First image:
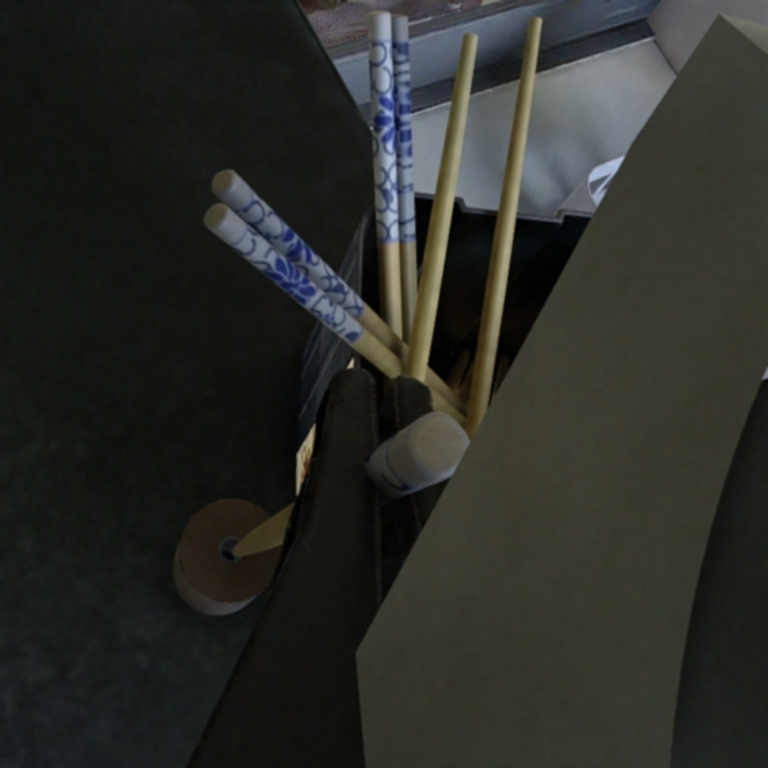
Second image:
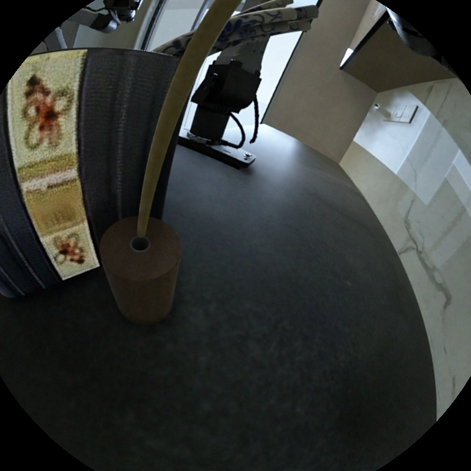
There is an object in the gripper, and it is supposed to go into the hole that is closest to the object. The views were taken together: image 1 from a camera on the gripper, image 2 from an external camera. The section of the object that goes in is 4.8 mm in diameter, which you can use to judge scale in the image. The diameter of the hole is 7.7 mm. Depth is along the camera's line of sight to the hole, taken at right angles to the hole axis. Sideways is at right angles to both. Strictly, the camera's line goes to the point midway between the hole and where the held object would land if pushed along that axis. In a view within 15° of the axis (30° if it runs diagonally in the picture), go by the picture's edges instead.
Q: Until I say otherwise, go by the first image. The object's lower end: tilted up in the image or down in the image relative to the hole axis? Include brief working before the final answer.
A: Lower end at (237, 551)
50 mm back along its center line: (250, 543)
If it were straight, that would be at (255, 526)
The difference has a component of 17.7 px down in the image
At about 3.29 px/mm, that's 17.7 / 3.29 = 5.4 mm
Its upper end leans asin(5.4 / 50) = 6° that way, so its lower end points up in the image
=> Up

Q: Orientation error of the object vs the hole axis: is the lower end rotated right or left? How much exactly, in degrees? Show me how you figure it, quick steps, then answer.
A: Lower end at (237, 551)
50 mm back along its center line: (250, 543)
If it were straight, that would be at (255, 526)
The difference has a component of 3.1 px left
At about 3.3 px/mm, that's 3.1 / 3.3 = 0.9 mm
Its upper end leans asin(0.9 / 50) = 1° that way, so its lower end points right
=> Right, 1°
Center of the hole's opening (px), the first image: (231, 549)
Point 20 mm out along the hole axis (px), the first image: (237, 540)
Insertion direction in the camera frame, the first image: [-0.26, 0.32, 0.91]
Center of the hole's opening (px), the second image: (140, 243)
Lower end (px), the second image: (140, 235)
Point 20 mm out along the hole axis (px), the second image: (140, 205)
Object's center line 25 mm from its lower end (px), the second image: (150, 183)
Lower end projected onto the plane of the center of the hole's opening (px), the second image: (141, 240)
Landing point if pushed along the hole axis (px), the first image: (236, 552)

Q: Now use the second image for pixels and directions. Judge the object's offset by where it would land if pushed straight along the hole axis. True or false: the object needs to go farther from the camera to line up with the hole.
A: False
